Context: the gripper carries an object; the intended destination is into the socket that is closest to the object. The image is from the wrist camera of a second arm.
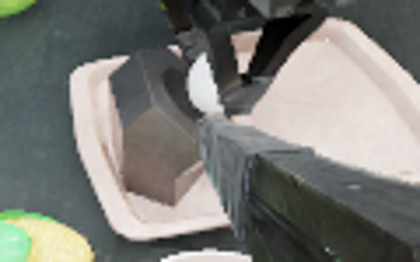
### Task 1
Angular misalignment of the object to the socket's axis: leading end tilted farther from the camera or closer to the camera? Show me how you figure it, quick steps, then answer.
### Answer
If it were straight, the object would be seen about 66° from end-on
It's seen about 78° from end-on
Its tail end leans 78 - 66 = 12° farther from the camera, so its leading end points closer to the camera
Answer: Closer
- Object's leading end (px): (194, 104)
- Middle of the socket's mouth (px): (188, 96)
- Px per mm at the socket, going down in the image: 1.8
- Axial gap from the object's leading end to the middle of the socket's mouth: 4.1 mm
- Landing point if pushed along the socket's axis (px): (188, 108)
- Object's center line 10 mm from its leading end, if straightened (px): (207, 93)
